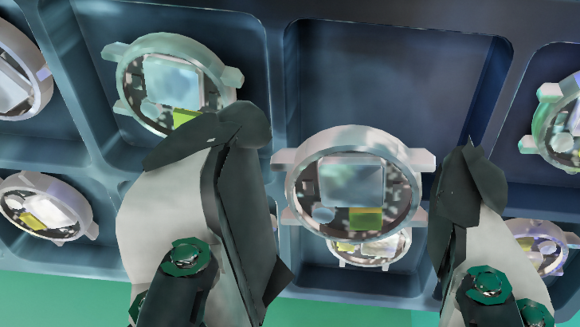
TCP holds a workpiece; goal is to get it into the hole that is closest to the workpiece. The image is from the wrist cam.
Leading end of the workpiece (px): (353, 176)
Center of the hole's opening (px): (384, 125)
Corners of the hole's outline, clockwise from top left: (283, 16), (518, 38), (456, 202), (289, 187)
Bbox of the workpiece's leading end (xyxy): [290, 121, 418, 221]
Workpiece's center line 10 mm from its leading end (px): (352, 200)
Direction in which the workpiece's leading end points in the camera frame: [0.07, -0.72, 0.69]
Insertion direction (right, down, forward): [0.08, -0.77, 0.64]
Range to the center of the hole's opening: 14.8 cm
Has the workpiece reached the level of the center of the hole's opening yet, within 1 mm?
No
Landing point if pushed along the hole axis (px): (357, 124)
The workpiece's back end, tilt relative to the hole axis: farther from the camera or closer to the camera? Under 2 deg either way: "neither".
Closer
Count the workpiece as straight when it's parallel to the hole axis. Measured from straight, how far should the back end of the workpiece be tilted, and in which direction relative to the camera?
4°, away from the camera
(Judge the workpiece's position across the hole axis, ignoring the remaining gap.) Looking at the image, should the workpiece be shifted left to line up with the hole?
No
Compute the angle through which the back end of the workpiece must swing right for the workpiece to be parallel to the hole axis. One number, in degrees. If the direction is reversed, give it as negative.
0
